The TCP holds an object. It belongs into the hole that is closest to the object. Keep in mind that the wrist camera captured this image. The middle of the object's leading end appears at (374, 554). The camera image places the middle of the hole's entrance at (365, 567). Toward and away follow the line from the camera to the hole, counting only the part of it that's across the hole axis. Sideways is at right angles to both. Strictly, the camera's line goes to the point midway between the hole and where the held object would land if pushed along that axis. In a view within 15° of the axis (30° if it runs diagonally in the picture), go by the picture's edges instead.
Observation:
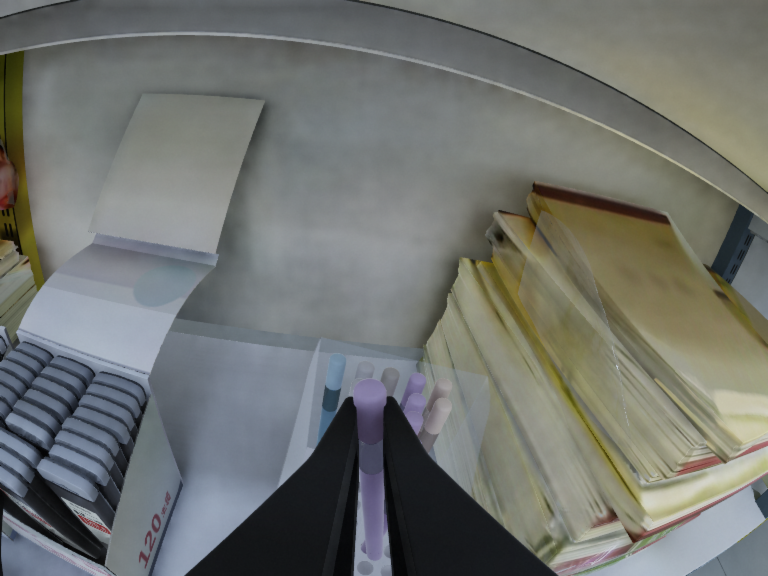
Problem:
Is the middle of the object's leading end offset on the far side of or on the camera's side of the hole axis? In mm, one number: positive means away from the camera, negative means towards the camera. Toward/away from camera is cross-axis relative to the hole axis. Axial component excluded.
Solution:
3.4
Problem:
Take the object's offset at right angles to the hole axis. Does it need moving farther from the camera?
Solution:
No.
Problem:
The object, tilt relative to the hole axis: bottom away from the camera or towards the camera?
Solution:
away
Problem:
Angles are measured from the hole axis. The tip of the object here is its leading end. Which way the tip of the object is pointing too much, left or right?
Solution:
It points too much to the right.
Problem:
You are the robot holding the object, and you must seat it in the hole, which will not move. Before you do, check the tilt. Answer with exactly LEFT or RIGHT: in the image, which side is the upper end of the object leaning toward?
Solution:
LEFT
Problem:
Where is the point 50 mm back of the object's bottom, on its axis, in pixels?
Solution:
(373, 520)
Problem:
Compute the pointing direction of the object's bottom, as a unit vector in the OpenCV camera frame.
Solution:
[-0.01, 0.85, 0.53]
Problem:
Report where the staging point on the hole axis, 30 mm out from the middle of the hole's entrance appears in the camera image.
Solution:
(375, 551)
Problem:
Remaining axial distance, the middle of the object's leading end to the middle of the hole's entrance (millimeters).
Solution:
18.0 mm
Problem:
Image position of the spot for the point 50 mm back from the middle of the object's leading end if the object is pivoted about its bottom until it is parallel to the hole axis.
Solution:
(396, 518)
